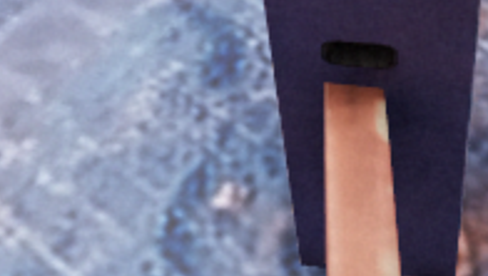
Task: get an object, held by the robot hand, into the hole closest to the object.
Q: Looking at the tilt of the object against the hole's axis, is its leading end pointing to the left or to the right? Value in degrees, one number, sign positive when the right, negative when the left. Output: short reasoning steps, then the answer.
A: Leading end at [353, 86]
30 mm back along its center line: [358, 223]
If it were straight, that would be at [326, 229]
The difference has a component of 30.4 px to the right
At about 6.49 px/mm, that's 30.4 / 6.49 = 4.7 mm
Its rear end leans asin(4.7 / 30) = 9° that way, so its leading end points to the left
So: -9
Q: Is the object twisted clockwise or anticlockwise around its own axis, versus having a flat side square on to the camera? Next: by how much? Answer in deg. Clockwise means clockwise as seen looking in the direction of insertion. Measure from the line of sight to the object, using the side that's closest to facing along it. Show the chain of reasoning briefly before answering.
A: Across its leading end, its midline runs from [324, 83] to [383, 90]
Square to the camera, that would run from [323, 88] to [384, 85]
So it's rolled about 12° clockwise
So: 12 degrees clockwise
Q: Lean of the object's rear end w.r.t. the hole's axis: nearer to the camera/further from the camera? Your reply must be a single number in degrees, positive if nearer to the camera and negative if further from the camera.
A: 5
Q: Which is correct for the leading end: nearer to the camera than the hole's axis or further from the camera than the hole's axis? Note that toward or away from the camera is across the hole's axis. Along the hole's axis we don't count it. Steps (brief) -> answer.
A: Leading end at [353, 86], hole at [358, 54]
Gap along the axis ≈ 2.0 mm
Pushed straight in, it lands at [355, 78]
Its miss has a component of 23.9 px further from the camera
Scale that way ≈ 3.99 px/mm
Offset = 23.9 / 3.99 = 6.0 mm
So: further
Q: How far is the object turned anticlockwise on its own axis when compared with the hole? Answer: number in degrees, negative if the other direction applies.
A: -12
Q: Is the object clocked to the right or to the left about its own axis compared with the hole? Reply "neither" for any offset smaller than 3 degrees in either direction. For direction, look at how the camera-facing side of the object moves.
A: right
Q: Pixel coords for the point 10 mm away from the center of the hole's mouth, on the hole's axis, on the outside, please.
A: [350, 98]
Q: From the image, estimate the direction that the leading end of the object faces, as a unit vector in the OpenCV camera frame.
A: [-0.01, -0.76, 0.65]
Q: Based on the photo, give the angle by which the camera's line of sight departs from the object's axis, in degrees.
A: 44
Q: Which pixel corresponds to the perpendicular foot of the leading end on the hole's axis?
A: [357, 63]
